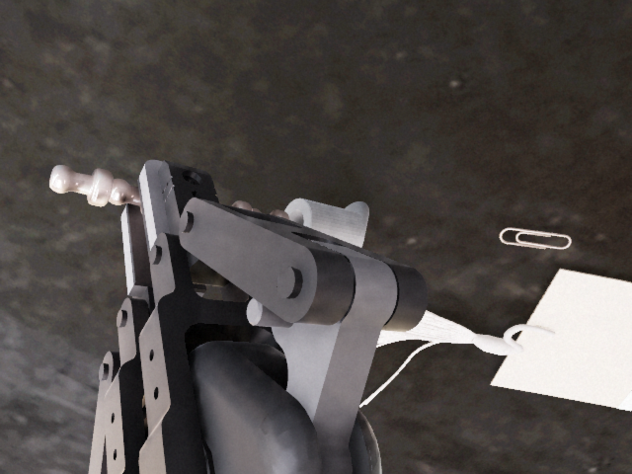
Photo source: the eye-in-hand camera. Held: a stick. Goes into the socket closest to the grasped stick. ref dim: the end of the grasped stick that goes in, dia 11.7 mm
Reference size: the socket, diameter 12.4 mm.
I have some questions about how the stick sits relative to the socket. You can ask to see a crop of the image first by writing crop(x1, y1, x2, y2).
crop(240, 180, 340, 280)
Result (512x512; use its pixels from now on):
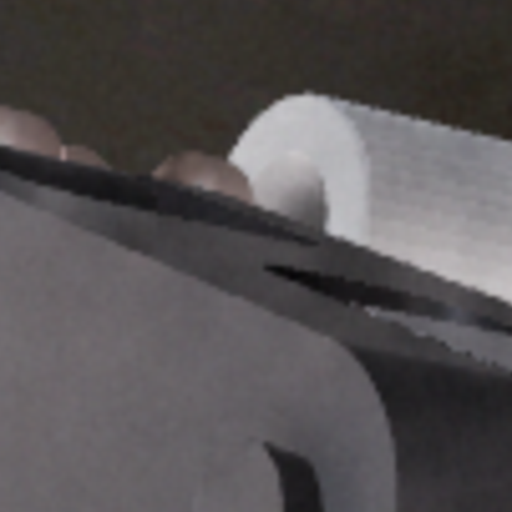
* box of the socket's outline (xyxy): [235, 152, 327, 309]
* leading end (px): [222, 236]
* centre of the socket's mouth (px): [280, 230]
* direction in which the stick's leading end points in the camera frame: [0.80, 0.17, 0.57]
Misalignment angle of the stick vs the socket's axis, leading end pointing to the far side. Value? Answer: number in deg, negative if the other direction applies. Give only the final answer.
-0.8
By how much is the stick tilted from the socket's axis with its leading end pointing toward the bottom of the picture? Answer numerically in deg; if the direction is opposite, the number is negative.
0.8
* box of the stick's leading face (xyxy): [181, 162, 265, 311]
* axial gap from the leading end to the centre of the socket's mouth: 5.7 mm
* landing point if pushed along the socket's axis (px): [284, 249]
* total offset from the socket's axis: 1.7 mm
